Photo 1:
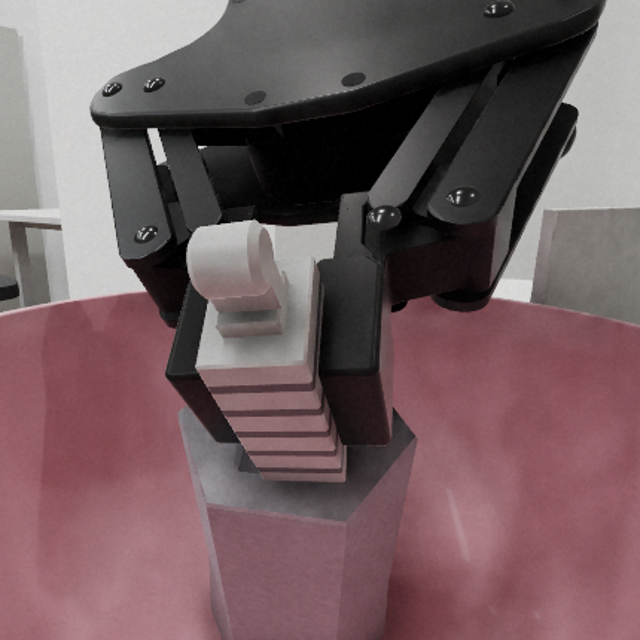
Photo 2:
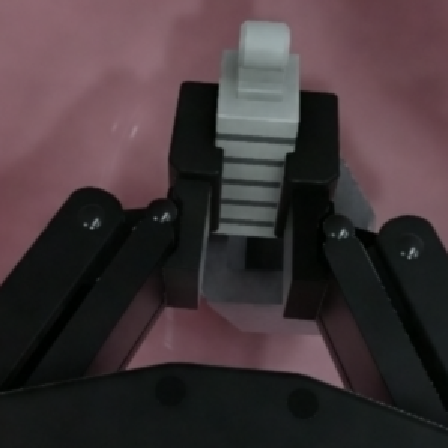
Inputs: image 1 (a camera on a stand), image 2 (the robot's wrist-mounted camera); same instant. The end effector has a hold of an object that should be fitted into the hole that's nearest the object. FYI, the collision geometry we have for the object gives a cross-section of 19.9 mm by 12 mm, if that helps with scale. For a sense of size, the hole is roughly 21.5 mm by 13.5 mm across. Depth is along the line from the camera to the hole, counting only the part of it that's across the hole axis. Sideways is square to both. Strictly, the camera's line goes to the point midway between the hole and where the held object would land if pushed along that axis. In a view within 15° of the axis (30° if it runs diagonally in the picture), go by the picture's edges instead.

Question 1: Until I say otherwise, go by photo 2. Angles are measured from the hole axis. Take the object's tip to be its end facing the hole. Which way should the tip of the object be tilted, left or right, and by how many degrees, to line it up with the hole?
Right, 17.3 degrees
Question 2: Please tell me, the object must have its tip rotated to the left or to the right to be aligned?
To the right.
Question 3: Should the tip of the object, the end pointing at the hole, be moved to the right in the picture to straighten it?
Yes
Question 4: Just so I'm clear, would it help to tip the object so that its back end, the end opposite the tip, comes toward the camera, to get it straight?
Yes
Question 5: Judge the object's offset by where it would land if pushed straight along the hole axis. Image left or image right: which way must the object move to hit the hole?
Image right
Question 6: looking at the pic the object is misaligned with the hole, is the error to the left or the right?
to the left
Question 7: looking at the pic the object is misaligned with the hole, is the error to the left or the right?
to the left
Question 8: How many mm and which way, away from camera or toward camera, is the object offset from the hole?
3.9 mm away from the camera.
